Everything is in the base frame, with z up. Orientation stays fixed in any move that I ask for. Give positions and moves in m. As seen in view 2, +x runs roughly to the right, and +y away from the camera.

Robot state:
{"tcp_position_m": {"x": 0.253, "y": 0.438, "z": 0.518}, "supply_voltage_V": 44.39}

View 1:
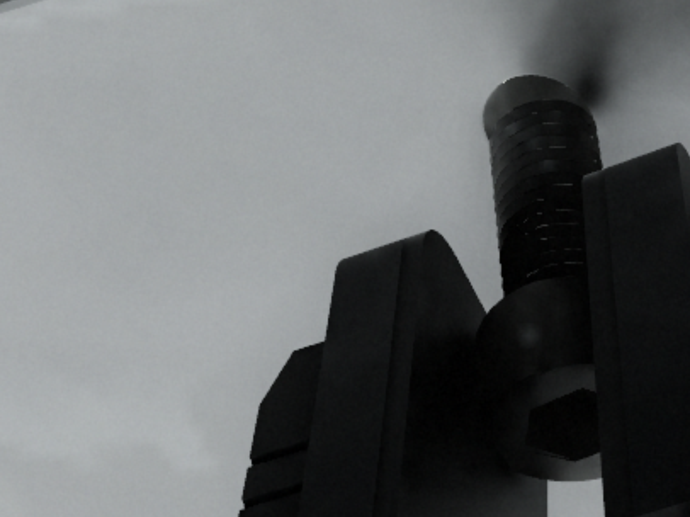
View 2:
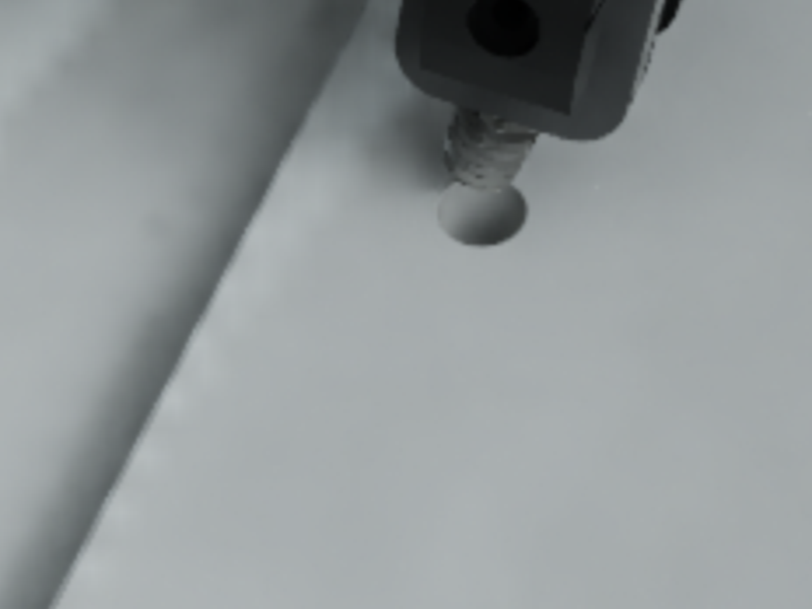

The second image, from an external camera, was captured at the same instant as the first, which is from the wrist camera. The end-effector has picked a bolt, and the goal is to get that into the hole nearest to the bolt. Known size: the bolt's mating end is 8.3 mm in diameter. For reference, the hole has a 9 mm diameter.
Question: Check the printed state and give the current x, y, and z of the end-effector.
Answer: {"x": 0.253, "y": 0.438, "z": 0.518}
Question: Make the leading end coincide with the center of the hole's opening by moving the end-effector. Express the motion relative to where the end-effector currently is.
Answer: {"x": 0.000, "y": -0.003, "z": -0.004}
